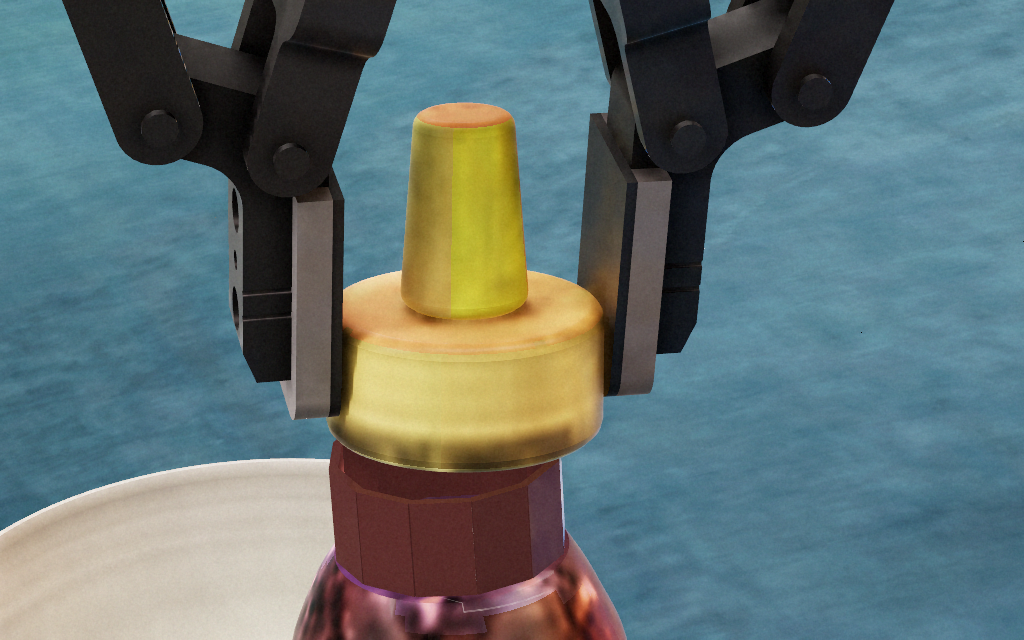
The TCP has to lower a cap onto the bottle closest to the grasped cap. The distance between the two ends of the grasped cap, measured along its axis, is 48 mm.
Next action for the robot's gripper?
Tilt the cap's upper end 4° to the left and 5° nearer to the camera, pivoting on its lower end. Shift the cap 3 mm to the left and 3 mm further from the camera. Then guide it straight on.
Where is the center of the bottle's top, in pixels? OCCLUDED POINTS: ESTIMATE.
(445, 450)
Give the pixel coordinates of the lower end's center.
(464, 427)
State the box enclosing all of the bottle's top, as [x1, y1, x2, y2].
[329, 401, 559, 503]
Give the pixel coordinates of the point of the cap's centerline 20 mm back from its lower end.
(464, 298)
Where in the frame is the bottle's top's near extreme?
(448, 503)
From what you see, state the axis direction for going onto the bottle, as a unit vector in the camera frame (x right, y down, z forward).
[0.06, 0.91, 0.40]
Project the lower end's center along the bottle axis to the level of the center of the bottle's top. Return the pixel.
(466, 458)
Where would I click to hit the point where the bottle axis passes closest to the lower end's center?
(442, 420)
